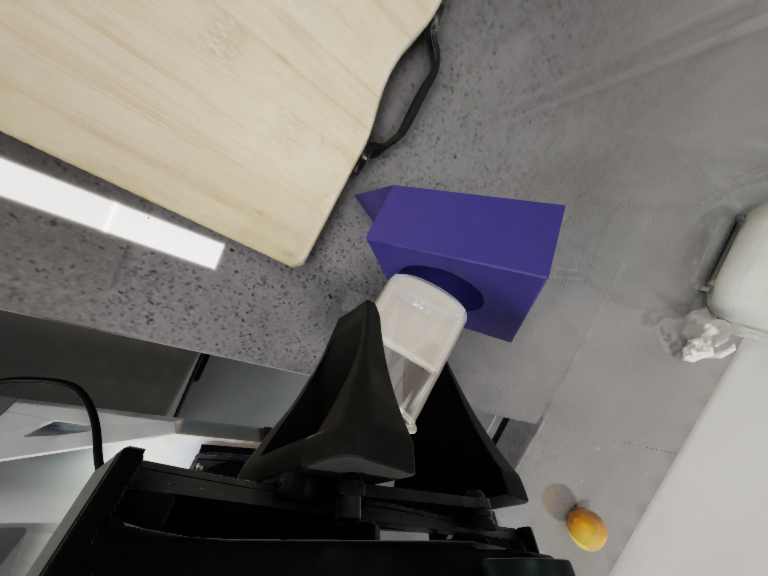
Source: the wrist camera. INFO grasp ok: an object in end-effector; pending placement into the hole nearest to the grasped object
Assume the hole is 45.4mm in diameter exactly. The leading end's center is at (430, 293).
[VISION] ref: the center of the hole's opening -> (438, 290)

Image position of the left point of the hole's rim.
(397, 274)

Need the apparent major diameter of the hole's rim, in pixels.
91

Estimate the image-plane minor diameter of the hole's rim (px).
36

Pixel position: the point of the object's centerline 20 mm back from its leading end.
(411, 327)

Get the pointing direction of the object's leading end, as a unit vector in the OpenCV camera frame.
[0.50, -0.84, 0.19]

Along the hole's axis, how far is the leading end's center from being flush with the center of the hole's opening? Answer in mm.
3 mm

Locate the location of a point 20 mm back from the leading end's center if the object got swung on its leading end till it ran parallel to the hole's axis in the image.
(416, 328)

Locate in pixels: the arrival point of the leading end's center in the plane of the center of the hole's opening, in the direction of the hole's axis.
(432, 288)

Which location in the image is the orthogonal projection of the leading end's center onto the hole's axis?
(436, 295)

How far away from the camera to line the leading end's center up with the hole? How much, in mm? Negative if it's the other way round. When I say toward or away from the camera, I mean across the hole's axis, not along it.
-1

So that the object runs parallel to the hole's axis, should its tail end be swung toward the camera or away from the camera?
toward

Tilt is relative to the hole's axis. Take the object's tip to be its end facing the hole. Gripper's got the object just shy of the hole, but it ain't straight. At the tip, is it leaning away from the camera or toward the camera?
Toward
